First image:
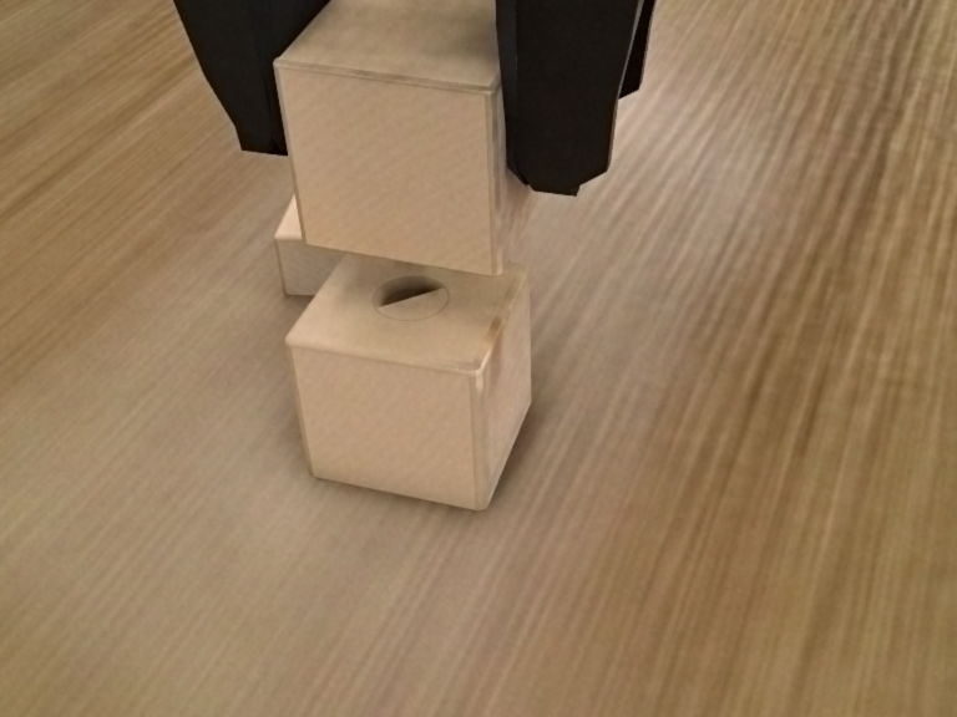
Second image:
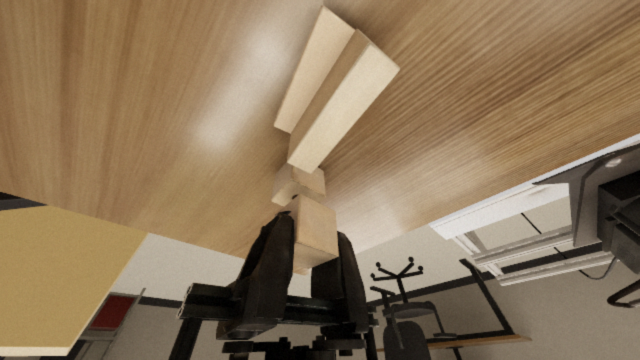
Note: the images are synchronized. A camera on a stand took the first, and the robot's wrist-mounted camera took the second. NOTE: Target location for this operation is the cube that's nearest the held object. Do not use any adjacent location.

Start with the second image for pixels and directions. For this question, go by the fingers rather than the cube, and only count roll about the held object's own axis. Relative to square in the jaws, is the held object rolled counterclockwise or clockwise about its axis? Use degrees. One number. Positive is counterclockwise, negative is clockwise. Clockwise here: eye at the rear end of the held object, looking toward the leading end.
-2.1

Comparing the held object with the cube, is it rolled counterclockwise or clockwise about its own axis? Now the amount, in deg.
Clockwise, 1.2 degrees

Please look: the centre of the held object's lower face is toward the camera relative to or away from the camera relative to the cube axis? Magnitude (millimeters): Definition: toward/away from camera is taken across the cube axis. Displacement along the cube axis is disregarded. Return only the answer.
Toward, 3.0 mm

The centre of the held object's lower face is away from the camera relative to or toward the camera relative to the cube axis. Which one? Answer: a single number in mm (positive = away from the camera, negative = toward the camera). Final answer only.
-3.0

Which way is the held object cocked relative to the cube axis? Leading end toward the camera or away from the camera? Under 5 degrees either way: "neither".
neither

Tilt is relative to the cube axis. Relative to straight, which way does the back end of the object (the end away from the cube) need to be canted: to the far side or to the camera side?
Camera side
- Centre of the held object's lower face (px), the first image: (433, 205)
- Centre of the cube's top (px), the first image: (411, 297)
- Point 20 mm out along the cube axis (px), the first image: (400, 186)
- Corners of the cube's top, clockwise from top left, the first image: (353, 235), (533, 260), (478, 371), (279, 337)
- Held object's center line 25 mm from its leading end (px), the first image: (421, 54)
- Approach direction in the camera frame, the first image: [0.04, 0.79, 0.62]
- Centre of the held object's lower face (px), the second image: (305, 212)
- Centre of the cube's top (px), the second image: (298, 199)
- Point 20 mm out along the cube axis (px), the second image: (297, 222)
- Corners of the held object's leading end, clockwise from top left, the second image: (274, 214), (300, 193), (337, 211), (309, 227)
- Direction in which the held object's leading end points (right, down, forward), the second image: [-0.02, -0.74, 0.67]
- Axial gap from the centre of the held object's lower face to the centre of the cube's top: 13.9 mm
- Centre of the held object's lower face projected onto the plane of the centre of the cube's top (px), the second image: (305, 197)
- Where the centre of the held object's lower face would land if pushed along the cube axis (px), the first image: (439, 280)

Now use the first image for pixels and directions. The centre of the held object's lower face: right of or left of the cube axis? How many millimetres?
Right, 4.6 mm

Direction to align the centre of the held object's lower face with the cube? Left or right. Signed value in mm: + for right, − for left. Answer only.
-4.6
